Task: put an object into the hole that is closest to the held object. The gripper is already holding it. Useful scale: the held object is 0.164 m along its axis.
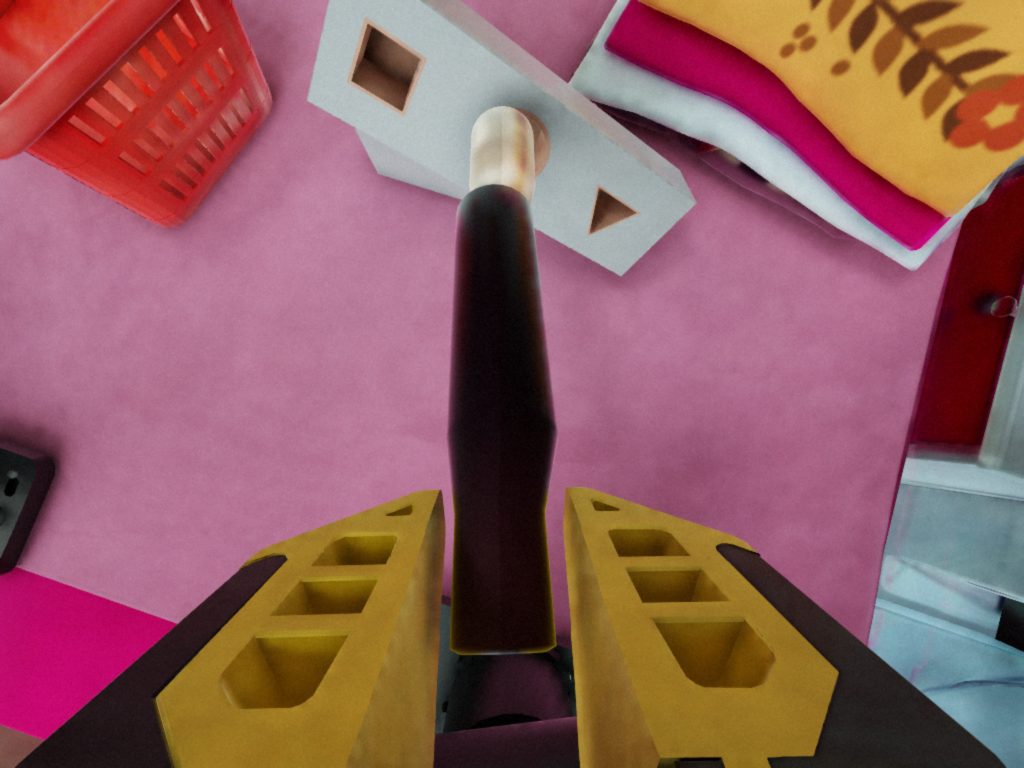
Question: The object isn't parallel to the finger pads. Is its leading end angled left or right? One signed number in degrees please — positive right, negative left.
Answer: -1

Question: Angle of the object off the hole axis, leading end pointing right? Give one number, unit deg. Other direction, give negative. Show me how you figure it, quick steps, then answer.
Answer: Leading end at [502, 138]
50 mm back along its center line: [506, 218]
If it were straight, that would be at [504, 213]
The difference has a component of 1.2 px right
At about 3.25 px/mm, that's 1.2 / 3.25 = 0.4 mm
Its tail end leans asin(0.4 / 50) = 0° that way
So: 0

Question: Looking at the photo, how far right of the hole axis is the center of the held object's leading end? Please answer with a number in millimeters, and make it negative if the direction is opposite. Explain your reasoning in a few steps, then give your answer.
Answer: Leading end at [502, 138], hole at [512, 150]
Gap along the axis ≈ 15.7 mm
Pushed straight in, it lands at [501, 119]
Its miss has a component of 9.0 px left
Scale that way ≈ 2.45 px/mm
Offset = 9.0 / 2.45 = 3.7 mm
So: -3.7

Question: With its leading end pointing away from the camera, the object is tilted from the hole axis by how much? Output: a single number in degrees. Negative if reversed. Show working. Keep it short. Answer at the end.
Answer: If it were straight, the object would be seen about 24° from end-on
It's seen about 25° from end-on
Its tail end leans 25 - 24 = 1° farther from the camera, so its leading end points closer to the camera
So: -1

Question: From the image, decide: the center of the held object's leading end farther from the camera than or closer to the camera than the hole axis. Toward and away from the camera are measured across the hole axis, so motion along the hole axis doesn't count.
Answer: closer

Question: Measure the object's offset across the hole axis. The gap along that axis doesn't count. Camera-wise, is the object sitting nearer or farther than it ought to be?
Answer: nearer
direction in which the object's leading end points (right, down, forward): [-0.04, -0.82, 0.57]
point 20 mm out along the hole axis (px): [513, 175]
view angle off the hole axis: 25°
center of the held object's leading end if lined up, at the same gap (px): [513, 169]
